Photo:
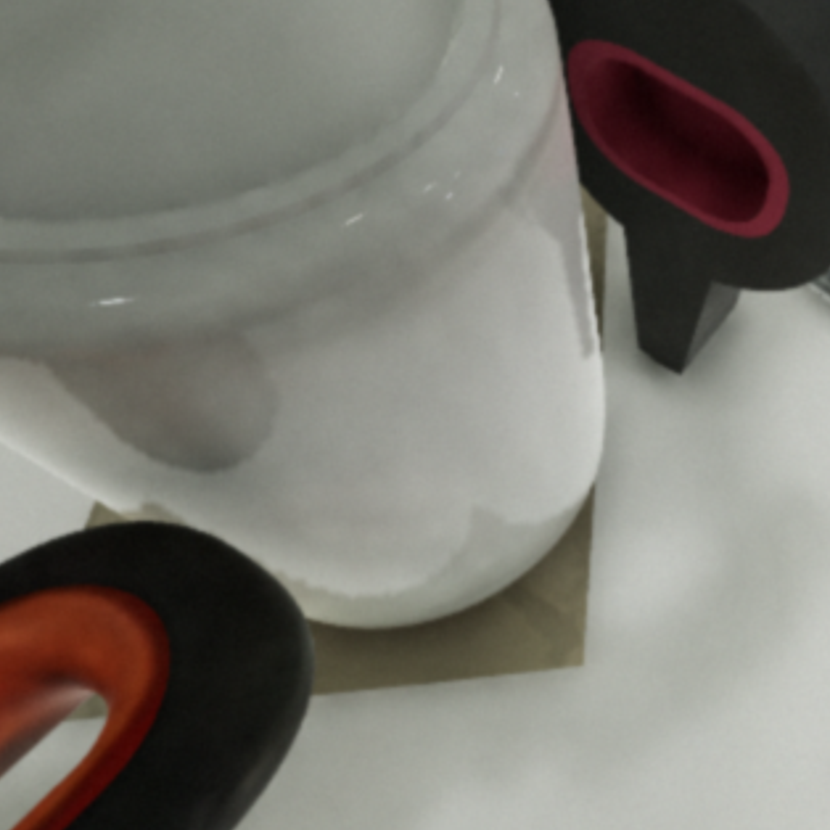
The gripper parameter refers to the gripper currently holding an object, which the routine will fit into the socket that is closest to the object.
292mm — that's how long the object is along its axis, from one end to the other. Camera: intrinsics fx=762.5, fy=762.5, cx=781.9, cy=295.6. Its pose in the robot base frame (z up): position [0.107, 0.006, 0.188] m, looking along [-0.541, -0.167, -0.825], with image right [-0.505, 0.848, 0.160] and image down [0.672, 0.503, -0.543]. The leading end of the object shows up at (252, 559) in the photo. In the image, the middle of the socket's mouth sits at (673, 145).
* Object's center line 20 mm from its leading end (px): (86, 727)
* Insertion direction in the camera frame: [0.51, -0.67, 0.54]
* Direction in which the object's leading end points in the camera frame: [0.48, -0.69, 0.54]
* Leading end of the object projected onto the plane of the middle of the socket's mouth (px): (679, 142)

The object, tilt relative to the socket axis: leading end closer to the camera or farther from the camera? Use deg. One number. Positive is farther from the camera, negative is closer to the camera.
1

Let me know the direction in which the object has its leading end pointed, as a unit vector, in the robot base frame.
[-1.00, -0.03, 0.00]

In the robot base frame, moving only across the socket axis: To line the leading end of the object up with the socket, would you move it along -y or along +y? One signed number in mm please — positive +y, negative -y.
-1

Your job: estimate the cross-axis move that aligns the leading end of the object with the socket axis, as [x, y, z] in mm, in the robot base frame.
[0.0, -1.1, -1.5]

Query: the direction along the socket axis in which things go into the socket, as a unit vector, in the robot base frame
[-1.00, 0.00, 0.00]

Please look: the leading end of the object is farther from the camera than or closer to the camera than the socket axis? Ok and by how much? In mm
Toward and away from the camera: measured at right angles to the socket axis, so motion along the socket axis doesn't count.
Closer, 2 mm
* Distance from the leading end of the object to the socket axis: 2 mm
